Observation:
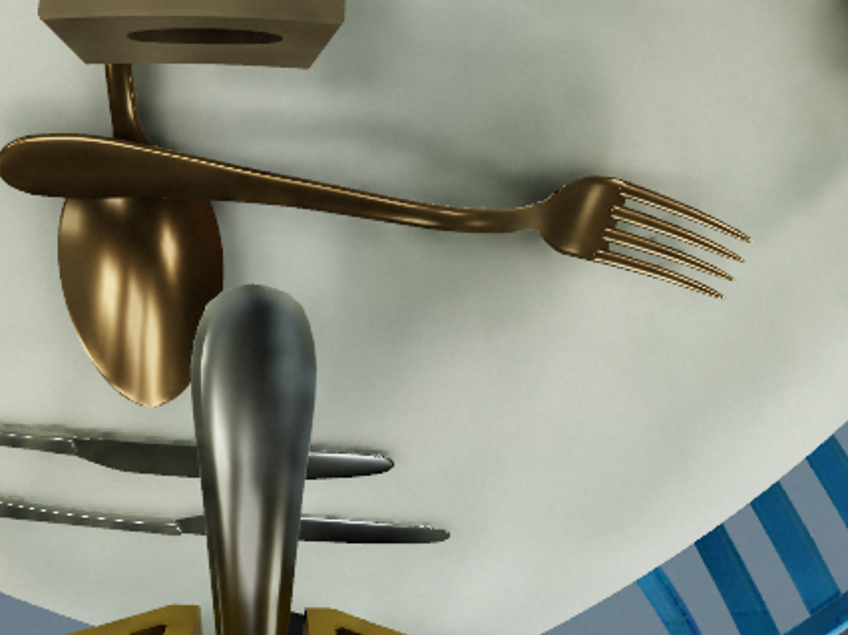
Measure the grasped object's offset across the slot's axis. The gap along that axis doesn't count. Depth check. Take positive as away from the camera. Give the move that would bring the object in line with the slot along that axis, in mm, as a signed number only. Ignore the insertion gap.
-5
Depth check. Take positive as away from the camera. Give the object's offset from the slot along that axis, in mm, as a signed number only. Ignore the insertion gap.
+5
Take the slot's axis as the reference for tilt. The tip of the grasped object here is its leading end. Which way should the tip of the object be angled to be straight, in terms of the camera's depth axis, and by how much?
Toward the camera, 11°
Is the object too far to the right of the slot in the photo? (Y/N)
Y
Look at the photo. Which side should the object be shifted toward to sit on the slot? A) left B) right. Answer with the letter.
A
